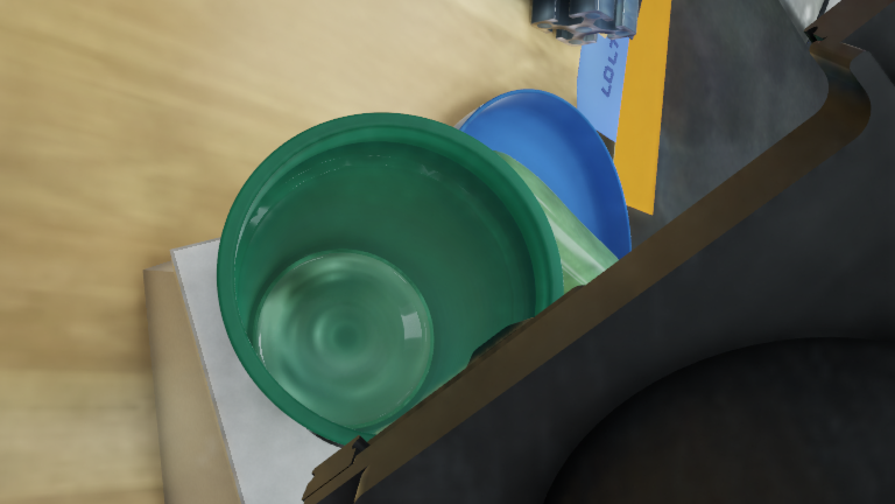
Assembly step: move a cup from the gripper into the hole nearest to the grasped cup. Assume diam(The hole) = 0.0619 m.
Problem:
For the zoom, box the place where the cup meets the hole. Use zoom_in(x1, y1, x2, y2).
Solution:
zoom_in(120, 114, 510, 504)
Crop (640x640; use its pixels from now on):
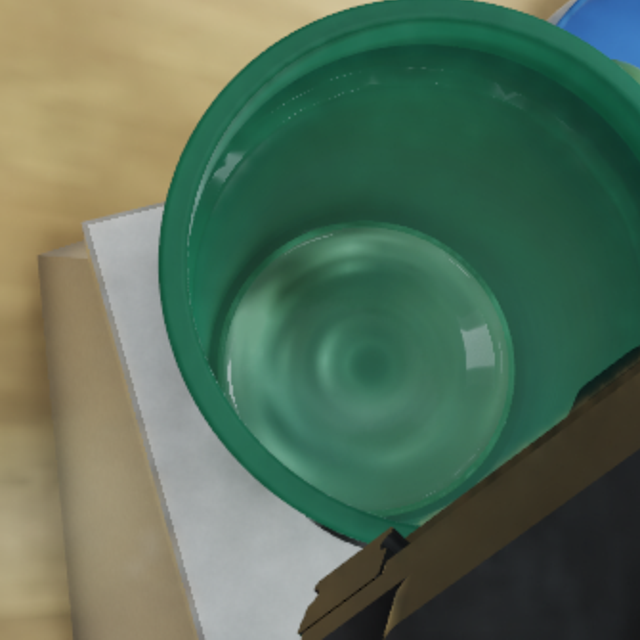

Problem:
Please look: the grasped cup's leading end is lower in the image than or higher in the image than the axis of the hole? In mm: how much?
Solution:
3 mm higher

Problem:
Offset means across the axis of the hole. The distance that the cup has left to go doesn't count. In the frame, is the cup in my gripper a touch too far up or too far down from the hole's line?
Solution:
up

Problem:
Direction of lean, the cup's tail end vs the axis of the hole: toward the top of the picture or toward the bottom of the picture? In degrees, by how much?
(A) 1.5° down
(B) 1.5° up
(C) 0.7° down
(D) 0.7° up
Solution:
B

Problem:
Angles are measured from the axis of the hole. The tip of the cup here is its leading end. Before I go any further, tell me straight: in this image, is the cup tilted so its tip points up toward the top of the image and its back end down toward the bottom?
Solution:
No

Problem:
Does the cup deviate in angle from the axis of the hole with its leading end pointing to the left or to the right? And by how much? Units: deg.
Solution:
0.8° right

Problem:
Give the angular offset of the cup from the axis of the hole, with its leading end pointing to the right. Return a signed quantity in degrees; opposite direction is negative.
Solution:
+0.8

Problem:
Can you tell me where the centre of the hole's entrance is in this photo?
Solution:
(413, 386)

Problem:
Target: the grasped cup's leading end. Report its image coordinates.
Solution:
(369, 366)

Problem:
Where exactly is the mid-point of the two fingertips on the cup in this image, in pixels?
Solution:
(629, 386)

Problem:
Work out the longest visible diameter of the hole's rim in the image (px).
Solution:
328

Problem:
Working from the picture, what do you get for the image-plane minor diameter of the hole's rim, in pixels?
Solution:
320

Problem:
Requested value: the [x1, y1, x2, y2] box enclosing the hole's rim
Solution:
[246, 228, 569, 555]

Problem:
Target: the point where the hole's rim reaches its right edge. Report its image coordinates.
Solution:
(570, 392)

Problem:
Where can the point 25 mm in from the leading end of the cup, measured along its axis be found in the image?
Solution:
(391, 340)

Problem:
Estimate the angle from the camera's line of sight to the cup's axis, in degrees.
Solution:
12.9

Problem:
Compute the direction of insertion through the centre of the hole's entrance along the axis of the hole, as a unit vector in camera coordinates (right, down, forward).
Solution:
[-0.27, 0.25, 0.93]

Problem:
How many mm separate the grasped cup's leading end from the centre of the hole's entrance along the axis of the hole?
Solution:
Can't tell exactly when looking along the axis: roughly 0 to 24 mm. A side view would help.

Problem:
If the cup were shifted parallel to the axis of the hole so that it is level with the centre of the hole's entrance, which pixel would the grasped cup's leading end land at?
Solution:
(369, 367)

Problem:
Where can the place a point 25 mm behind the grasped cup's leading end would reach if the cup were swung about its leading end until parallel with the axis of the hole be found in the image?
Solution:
(392, 344)

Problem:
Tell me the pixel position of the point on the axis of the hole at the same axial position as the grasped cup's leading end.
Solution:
(414, 385)
